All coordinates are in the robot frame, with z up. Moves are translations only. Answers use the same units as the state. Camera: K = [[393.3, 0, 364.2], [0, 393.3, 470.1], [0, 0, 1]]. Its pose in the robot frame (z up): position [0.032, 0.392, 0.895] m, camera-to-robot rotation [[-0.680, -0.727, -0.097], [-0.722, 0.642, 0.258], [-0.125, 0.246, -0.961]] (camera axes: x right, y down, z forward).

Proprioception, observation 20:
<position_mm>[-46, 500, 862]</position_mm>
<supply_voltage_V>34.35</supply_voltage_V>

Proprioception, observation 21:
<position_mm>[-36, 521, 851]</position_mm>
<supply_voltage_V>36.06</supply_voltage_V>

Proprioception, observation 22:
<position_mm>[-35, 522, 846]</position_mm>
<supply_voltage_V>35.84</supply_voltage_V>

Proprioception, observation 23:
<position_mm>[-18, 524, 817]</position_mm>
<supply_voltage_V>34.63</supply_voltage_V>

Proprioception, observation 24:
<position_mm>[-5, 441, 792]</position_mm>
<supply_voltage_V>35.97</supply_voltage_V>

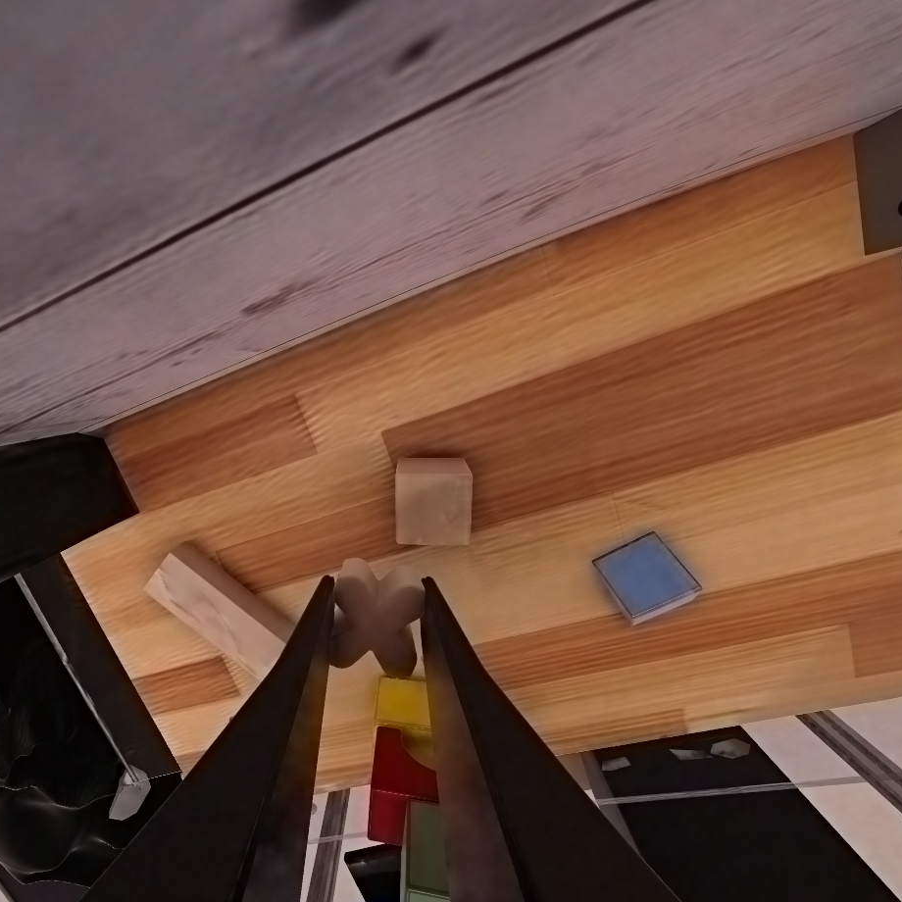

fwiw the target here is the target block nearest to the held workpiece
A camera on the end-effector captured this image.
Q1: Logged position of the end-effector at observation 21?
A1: [-36, 521, 851]

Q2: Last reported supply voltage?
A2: 35.97 V
